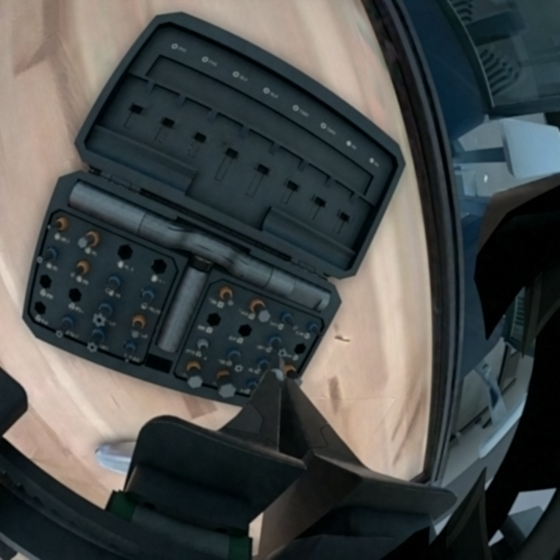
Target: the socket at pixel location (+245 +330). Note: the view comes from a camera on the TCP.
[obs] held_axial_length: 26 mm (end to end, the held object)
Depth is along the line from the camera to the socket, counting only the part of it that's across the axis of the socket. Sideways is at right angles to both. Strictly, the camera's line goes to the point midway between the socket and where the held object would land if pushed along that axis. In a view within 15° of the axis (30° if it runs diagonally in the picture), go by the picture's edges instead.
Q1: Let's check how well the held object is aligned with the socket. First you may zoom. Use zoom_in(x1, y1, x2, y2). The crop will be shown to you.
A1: zoom_in(210, 300, 310, 400)
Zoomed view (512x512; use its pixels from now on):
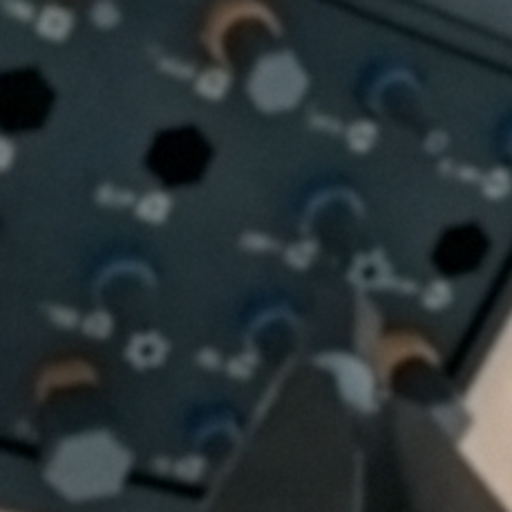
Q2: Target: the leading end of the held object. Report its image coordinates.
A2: [338, 312]
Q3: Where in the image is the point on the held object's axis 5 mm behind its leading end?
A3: [337, 347]
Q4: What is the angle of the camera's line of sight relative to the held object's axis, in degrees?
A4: 37 degrees
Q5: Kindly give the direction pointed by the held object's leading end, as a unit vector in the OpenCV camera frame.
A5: [0.01, -0.36, 0.93]
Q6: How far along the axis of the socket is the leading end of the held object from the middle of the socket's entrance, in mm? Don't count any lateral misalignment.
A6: 29.1 mm
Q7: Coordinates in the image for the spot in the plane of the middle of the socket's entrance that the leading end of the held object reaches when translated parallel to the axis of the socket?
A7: [254, 173]
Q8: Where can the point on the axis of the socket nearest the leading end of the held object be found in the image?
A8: [250, 297]
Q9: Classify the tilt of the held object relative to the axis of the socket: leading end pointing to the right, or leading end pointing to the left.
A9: Right
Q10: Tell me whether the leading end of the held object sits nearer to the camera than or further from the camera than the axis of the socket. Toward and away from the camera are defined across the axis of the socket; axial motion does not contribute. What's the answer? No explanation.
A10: Further
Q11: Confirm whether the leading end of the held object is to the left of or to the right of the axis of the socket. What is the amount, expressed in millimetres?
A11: Right, 6.1 mm
